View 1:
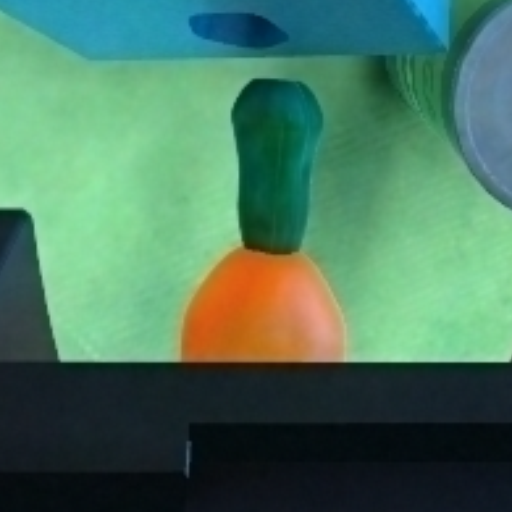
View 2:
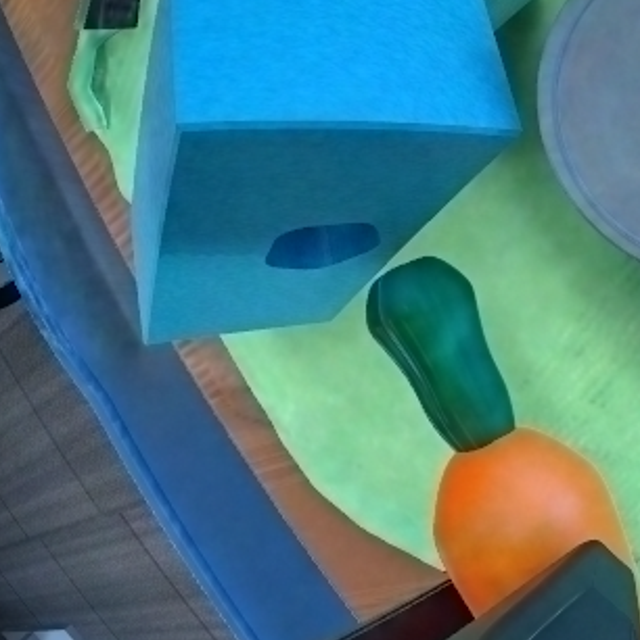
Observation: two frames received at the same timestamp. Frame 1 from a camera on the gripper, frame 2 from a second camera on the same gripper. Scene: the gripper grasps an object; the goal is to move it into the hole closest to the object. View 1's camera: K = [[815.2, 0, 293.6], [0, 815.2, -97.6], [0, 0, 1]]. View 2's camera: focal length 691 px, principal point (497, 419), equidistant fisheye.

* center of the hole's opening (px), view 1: (238, 30)
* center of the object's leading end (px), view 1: (278, 78)
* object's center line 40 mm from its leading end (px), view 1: (265, 308)
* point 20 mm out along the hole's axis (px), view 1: (221, 140)
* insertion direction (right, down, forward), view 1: [0.11, -0.87, 0.47]
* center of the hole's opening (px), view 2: (322, 246)
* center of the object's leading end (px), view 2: (400, 266)
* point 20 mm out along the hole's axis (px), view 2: (345, 370)
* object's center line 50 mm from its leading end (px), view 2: (535, 550)
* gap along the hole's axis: 6 mm
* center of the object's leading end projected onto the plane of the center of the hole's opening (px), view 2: (393, 233)
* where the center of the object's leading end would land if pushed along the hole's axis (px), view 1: (281, 49)

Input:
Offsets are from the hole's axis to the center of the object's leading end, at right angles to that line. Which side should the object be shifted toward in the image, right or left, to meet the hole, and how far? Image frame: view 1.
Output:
Left, 9 mm

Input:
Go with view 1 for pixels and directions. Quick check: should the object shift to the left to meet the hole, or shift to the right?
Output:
It should shift to the left.

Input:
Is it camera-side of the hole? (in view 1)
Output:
No.

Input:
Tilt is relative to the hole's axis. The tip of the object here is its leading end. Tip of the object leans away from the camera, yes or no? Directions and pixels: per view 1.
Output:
No

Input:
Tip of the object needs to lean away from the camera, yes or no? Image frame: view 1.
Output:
Yes

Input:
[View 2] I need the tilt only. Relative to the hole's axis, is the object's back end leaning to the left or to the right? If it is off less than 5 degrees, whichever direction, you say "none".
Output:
right

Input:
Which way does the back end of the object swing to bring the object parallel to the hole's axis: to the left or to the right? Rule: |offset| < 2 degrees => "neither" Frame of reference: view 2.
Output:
left
